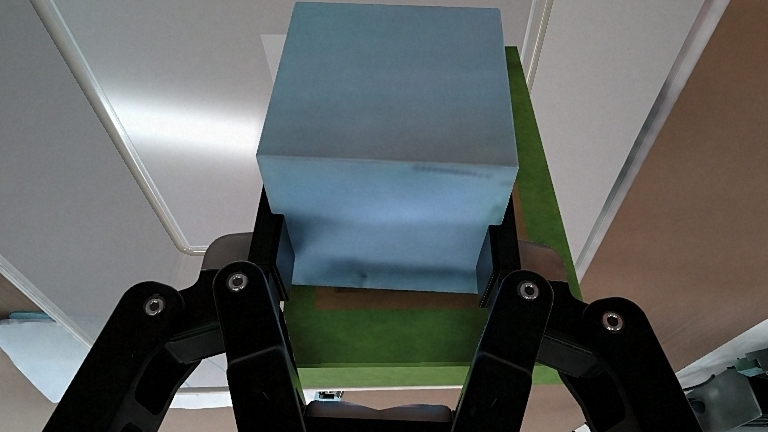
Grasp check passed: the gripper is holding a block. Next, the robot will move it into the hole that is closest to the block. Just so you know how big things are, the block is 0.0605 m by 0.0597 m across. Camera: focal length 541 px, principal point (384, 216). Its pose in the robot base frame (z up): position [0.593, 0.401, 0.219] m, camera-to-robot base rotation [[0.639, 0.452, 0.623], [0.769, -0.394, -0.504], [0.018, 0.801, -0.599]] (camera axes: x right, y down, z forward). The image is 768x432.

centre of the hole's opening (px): (422, 215)
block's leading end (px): (389, 212)
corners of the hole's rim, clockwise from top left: (340, 153), (495, 152), (521, 291), (333, 292)
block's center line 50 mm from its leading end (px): (391, 104)
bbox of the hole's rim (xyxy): [333, 152, 521, 292]
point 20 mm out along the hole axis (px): (426, 179)
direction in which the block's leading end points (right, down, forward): [0.00, 0.58, 0.81]
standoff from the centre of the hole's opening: 5.8 mm
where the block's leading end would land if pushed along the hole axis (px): (389, 222)
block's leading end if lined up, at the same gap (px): (423, 206)
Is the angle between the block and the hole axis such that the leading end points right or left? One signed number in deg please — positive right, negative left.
0.1
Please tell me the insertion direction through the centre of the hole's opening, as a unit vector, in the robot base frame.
[0.77, -0.64, 0.00]
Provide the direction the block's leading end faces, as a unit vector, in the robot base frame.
[0.77, -0.64, -0.02]
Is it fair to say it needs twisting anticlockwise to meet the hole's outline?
Yes
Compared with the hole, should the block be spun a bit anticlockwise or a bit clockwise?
anticlockwise
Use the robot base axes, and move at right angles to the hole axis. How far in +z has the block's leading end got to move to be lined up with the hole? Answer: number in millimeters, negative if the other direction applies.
-2.6
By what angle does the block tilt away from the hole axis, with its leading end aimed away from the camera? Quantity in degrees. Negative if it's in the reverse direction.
1.1
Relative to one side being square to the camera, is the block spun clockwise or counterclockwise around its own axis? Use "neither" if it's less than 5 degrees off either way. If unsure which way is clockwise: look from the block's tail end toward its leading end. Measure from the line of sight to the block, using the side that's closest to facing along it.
neither
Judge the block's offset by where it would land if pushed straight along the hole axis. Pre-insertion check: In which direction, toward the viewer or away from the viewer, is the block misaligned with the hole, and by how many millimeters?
Toward the viewer, 3.8 mm
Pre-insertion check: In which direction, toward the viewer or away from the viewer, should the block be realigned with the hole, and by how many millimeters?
Away from the viewer, 3.8 mm
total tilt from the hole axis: 1.2 degrees
